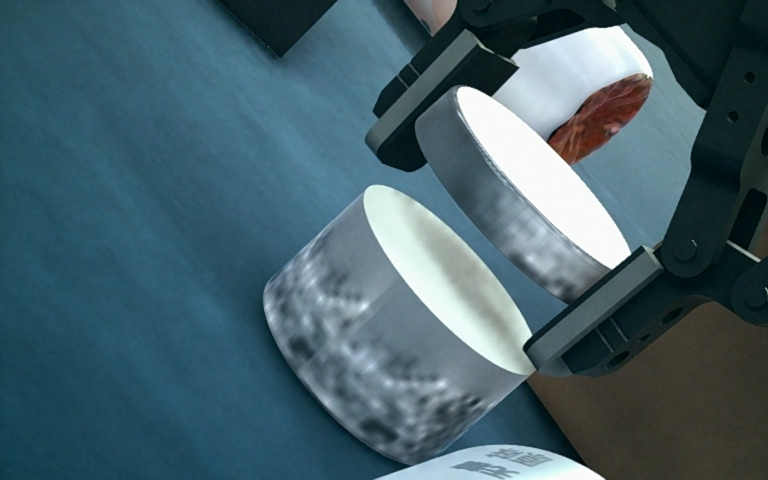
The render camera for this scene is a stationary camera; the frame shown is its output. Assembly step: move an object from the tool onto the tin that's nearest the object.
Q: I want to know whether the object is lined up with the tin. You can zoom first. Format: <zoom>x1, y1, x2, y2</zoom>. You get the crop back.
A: <zoom>270, 20, 720, 470</zoom>
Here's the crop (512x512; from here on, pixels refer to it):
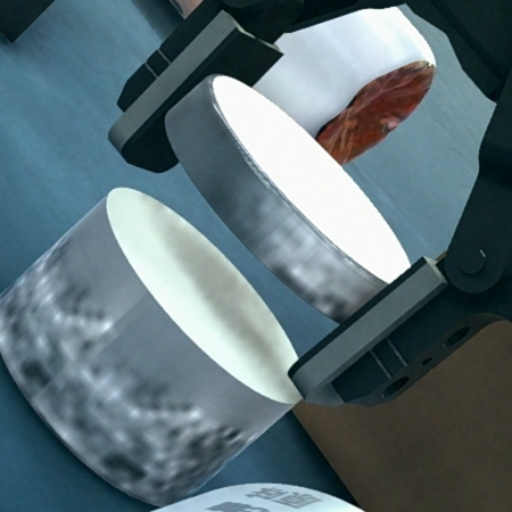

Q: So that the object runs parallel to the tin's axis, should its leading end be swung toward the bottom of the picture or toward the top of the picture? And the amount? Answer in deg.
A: 1 degree up

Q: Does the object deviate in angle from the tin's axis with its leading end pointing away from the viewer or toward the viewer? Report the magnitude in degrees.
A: 0 degrees

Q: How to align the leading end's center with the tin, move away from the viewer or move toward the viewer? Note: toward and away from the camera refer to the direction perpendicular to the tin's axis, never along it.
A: toward

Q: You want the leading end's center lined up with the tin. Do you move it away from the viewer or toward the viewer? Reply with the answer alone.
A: toward

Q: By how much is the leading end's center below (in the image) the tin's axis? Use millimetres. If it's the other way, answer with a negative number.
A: -2.5

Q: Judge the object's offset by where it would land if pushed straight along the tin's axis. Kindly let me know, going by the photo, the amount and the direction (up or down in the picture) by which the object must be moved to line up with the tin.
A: Down, 2.5 mm
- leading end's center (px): [271, 219]
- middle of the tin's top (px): [207, 293]
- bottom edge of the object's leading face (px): [373, 328]
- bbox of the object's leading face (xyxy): [163, 110, 374, 332]
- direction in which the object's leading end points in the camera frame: [-0.69, 0.66, 0.29]
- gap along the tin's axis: 19.3 mm
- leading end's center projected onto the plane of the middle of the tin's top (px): [204, 280]
